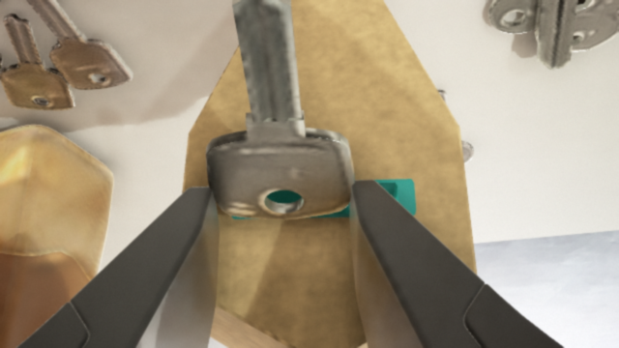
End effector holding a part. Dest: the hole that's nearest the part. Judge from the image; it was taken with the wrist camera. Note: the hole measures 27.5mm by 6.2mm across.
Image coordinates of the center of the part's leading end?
[286, 215]
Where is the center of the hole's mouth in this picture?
[322, 198]
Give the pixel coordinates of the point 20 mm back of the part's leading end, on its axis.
[275, 139]
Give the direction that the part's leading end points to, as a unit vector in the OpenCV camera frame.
[0.05, 0.62, 0.79]
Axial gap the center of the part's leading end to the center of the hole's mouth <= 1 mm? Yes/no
No
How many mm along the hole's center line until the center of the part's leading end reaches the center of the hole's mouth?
7 mm
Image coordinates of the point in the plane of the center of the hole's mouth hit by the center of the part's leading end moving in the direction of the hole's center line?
[289, 232]
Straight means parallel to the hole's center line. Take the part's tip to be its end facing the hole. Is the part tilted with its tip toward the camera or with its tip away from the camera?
It's tilted 9° with its tip toward the camera.
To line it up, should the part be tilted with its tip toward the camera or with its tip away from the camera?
Tilt it 9° with its tip away from the camera.
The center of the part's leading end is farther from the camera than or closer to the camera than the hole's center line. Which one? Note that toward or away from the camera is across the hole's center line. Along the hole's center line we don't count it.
Closer
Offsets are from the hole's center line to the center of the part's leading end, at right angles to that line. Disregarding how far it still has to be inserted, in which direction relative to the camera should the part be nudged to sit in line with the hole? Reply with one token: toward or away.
away
